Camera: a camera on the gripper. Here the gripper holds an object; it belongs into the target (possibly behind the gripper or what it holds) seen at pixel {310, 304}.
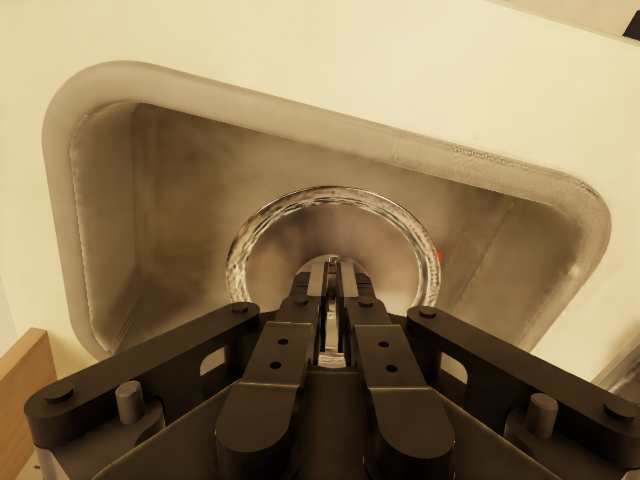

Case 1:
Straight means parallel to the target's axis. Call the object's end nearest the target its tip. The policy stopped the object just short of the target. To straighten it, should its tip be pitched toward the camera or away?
Its tip should be pitched toward the camera.
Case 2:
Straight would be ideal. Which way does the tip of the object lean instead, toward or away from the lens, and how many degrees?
Away from the lens, 3°
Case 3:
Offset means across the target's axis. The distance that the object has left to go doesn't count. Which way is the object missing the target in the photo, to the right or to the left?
It's missing it to the right.
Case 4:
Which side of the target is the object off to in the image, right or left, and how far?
Right, 9.9 mm
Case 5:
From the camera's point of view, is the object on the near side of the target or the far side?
The near side.
